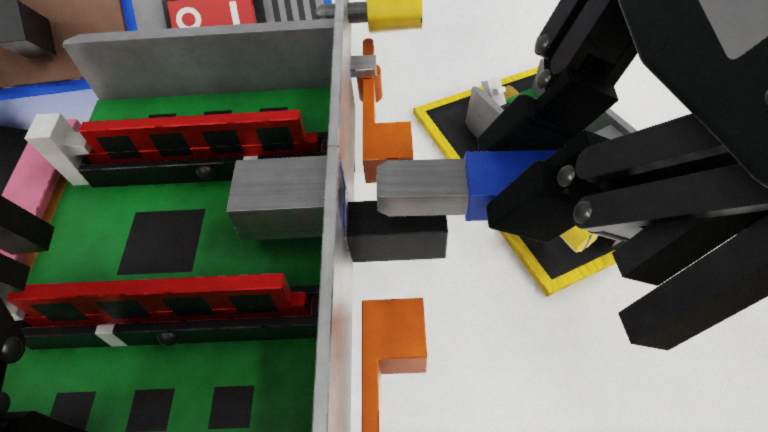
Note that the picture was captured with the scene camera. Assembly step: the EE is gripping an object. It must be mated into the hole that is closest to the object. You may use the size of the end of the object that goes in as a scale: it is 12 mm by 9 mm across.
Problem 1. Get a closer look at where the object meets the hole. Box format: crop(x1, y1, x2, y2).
crop(310, 50, 580, 320)
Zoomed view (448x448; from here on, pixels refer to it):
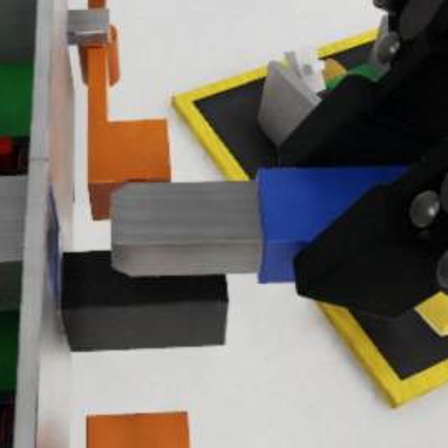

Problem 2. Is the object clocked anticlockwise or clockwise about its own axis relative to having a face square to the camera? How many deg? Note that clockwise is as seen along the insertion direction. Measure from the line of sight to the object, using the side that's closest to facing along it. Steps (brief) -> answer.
Across its leading end, its midline runs from [111, 259] to [111, 202]
Square to the camera, that would run from [112, 265] to [110, 195]
So it's rolled about 35° clockwise
Answer: 35° clockwise

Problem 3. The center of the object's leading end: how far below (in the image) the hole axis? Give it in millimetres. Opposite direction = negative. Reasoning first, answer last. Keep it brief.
Leading end at [111, 230], hole at [53, 240]
Gap along the axis ≈ 9.4 mm
Pushed straight in, it lands at [52, 233]
Its miss has a component of 7.5 px toward the top of the picture
Scale that way ≈ 6.28 px/mm
Offset = 7.5 / 6.28 = 1.2 mm
Answer: -1.2

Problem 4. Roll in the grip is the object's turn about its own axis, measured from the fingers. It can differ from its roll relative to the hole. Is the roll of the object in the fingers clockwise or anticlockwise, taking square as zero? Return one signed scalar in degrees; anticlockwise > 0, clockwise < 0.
-1

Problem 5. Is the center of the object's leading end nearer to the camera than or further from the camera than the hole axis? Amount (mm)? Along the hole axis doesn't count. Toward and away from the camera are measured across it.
Hard to tell from this view: probably between 8.0 mm nearer and 2.0 mm further. I'd look again from closer, or from another side.

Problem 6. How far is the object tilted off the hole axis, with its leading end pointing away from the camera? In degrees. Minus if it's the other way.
-1

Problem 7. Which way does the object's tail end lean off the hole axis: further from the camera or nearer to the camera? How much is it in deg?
1° further

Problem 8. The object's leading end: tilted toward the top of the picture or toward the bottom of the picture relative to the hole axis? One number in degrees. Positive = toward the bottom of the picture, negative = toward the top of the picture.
-1

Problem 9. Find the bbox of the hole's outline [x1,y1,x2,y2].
[48, 188, 58, 292]

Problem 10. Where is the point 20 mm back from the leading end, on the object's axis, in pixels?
[238, 227]

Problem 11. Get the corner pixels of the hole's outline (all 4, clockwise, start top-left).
[50, 188], [58, 227], [56, 292], [48, 255]

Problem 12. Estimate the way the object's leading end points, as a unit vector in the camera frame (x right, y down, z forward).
[-1.00, 0.02, 0.03]

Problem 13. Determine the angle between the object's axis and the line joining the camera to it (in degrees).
88

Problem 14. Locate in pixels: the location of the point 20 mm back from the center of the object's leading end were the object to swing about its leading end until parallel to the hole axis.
[238, 224]
